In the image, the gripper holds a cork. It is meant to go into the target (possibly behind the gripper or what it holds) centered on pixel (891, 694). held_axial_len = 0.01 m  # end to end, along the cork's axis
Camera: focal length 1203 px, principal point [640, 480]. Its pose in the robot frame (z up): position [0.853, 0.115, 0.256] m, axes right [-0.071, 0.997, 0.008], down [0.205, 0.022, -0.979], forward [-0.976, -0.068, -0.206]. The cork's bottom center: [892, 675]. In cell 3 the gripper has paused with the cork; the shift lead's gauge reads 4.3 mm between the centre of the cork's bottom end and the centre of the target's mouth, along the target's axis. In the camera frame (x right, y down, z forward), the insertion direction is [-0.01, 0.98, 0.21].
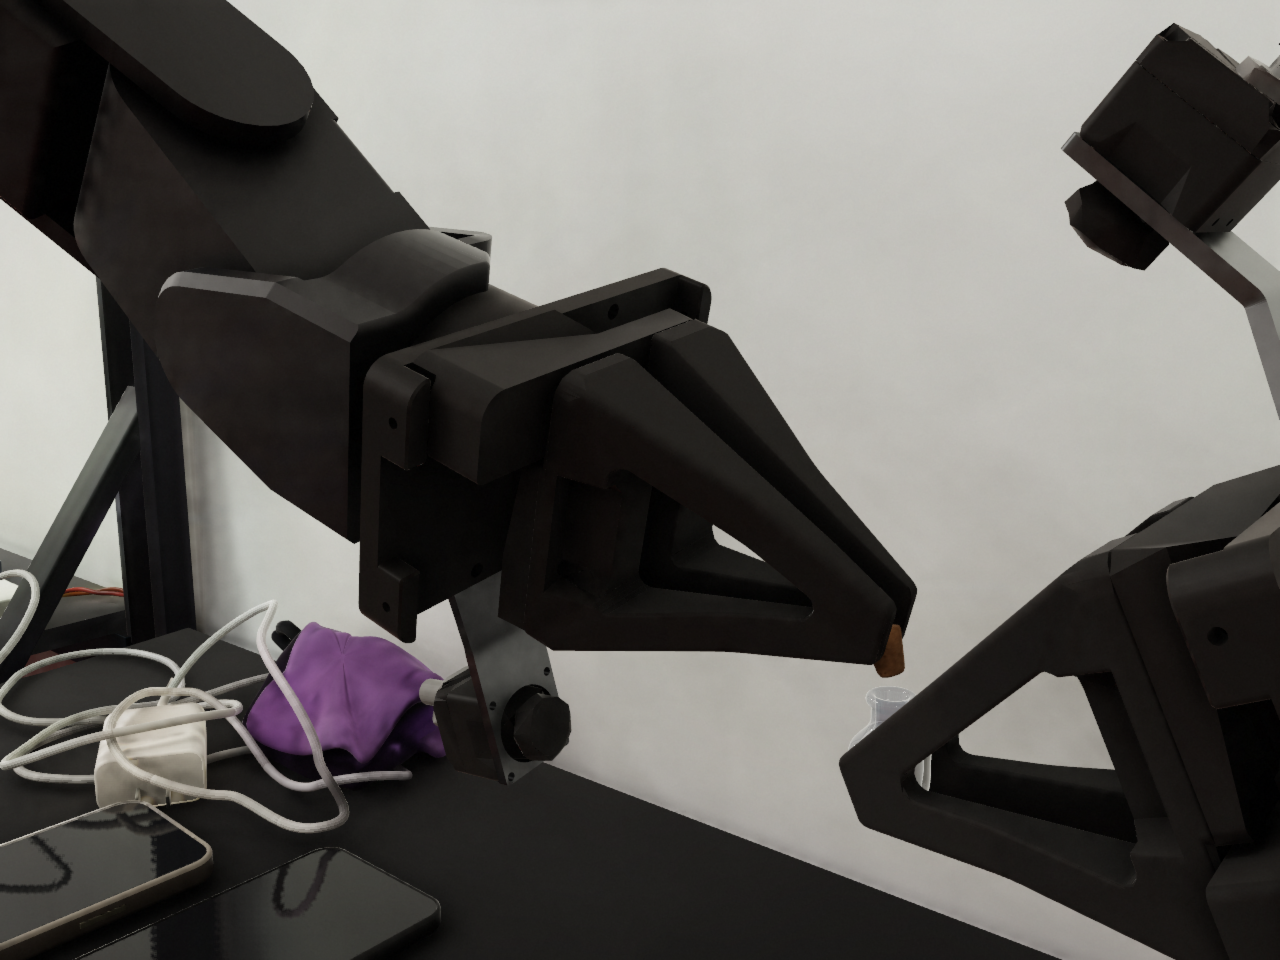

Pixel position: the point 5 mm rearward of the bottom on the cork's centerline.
[886, 651]
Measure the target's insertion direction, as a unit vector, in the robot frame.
[0.00, 0.00, -1.00]
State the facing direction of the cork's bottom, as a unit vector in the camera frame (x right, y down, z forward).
[0.25, 0.97, -0.04]
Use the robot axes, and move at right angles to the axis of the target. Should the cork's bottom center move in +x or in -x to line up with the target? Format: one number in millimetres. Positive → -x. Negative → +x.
0.6
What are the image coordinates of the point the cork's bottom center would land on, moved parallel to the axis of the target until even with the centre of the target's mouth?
[891, 695]
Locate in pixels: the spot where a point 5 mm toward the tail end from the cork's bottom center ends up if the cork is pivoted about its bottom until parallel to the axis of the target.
[893, 651]
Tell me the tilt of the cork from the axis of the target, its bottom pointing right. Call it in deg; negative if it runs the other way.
18
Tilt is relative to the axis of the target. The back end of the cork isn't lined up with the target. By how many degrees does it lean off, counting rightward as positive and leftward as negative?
-18°
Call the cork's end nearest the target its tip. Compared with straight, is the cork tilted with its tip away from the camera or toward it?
It's tilted with its tip toward the camera.
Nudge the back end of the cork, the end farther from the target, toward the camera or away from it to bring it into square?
Toward the camera
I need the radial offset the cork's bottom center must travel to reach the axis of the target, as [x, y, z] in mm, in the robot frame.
[-0.6, 0.2, 0.0]
